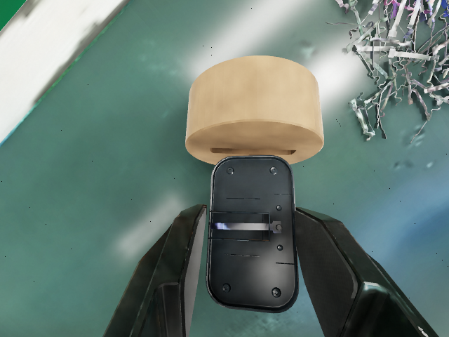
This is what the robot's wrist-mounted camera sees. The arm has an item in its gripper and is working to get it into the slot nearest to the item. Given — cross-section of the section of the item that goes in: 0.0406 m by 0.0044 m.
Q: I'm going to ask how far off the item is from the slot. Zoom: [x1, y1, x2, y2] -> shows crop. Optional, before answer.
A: [140, 67, 410, 337]
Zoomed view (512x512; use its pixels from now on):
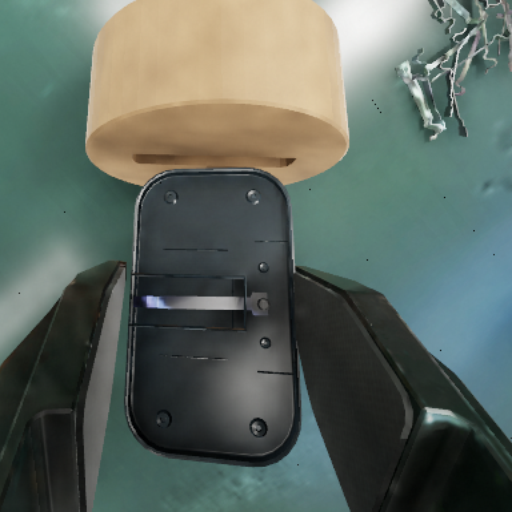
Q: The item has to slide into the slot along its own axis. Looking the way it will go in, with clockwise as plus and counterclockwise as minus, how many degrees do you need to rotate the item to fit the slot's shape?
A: +10°
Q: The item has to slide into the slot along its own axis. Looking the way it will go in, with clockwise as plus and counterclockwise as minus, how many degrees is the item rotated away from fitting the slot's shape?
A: -10°
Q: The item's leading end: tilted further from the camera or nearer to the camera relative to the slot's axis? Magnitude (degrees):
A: 0°
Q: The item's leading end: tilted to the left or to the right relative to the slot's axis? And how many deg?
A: 1° right
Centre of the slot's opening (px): (212, 160)
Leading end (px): (211, 170)
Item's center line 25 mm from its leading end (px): (210, 263)
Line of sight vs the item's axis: 72°
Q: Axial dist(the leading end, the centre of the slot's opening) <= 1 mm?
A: No
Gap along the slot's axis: 3.3 mm
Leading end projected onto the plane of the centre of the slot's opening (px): (211, 158)
